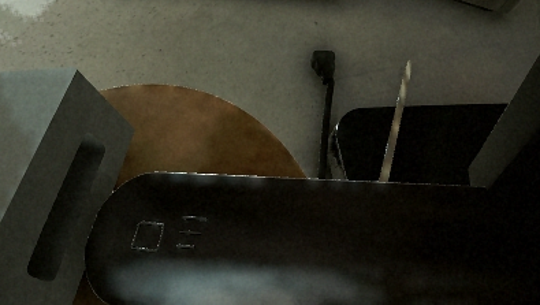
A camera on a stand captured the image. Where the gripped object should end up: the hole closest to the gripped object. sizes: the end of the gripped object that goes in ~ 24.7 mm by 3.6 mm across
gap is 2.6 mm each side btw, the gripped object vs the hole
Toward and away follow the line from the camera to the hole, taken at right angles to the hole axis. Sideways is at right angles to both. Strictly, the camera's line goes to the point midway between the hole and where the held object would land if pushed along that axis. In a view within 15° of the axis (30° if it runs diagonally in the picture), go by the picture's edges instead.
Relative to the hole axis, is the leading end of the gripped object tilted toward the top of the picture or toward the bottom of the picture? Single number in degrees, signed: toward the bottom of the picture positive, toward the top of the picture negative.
1
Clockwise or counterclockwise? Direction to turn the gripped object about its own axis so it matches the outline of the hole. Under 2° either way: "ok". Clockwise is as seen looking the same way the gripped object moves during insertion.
ok
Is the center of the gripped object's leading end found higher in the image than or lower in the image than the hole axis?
Lower
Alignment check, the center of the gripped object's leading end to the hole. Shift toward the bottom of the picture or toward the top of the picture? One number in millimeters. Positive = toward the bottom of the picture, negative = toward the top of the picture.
-4.9
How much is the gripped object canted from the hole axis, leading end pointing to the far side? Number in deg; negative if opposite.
7
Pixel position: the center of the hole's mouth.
(70, 201)
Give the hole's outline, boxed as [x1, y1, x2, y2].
[22, 128, 107, 284]
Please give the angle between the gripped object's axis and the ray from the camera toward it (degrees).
45°
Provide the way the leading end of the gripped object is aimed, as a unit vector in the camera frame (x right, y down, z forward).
[-0.87, 0.13, 0.48]
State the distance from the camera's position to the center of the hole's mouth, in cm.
9.7 cm
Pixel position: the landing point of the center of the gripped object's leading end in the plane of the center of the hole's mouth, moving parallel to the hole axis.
(71, 227)
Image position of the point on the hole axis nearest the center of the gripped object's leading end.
(94, 204)
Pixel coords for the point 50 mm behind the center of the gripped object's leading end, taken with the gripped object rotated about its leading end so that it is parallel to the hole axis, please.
(350, 264)
